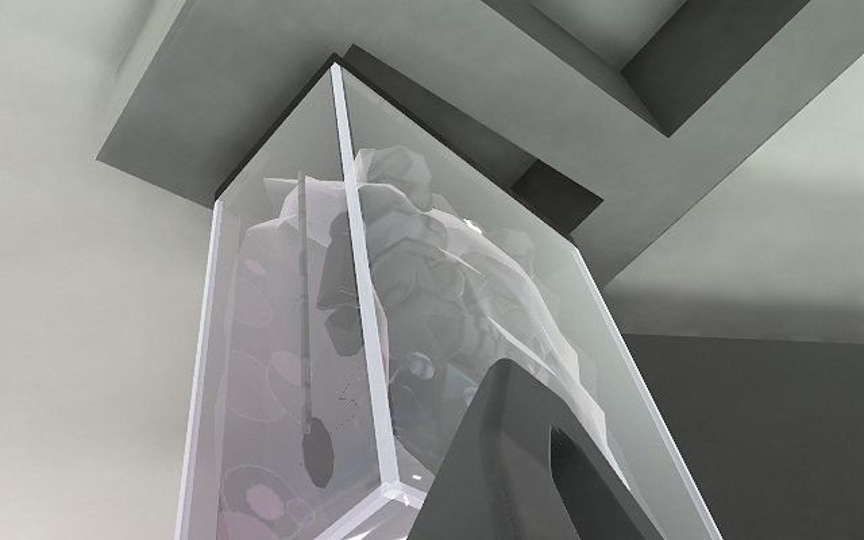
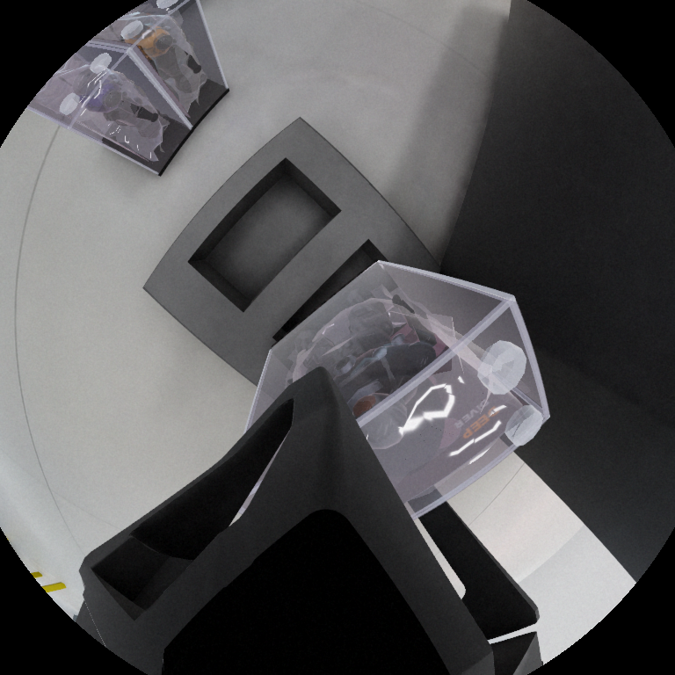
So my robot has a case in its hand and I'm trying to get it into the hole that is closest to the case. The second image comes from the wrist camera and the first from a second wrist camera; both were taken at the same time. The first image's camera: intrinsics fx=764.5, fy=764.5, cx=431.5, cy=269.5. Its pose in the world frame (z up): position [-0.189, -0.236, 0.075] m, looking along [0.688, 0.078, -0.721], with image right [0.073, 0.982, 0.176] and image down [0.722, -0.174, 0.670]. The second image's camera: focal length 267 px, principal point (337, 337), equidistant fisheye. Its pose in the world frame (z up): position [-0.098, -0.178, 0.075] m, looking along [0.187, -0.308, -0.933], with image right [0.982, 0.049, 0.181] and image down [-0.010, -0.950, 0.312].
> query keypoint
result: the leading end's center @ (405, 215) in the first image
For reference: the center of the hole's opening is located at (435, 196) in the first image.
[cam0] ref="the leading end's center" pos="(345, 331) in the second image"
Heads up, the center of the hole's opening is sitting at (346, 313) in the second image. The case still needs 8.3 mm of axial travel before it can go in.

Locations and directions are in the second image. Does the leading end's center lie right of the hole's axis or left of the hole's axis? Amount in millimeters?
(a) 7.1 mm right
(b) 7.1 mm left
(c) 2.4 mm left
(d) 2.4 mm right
c
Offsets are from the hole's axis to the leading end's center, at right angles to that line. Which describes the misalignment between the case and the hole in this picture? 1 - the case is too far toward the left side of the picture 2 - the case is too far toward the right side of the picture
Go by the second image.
1
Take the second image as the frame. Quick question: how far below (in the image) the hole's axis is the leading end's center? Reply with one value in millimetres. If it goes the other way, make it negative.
9.1
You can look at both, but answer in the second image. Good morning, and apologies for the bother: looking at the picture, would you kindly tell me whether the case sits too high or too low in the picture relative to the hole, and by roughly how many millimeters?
Too low, by 9.1 mm
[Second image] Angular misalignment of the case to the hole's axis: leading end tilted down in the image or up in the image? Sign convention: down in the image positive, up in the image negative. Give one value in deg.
-1
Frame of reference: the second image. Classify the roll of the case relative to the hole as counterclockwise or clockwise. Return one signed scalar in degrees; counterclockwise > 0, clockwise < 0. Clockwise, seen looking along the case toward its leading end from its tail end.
-6
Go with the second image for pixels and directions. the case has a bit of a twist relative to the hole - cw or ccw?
cw
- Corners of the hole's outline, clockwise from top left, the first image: (353, 43), (604, 200), (494, 306), (245, 192)
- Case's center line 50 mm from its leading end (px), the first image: (435, 349)
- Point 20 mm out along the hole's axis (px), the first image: (449, 244)
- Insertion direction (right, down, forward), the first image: [-0.18, -0.67, 0.72]
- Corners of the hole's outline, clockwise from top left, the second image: (368, 238), (415, 292), (325, 382), (272, 337)
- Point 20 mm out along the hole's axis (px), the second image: (353, 321)
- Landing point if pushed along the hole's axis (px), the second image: (342, 327)
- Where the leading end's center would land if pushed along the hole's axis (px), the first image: (401, 196)
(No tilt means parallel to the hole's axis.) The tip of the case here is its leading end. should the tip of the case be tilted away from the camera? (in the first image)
no
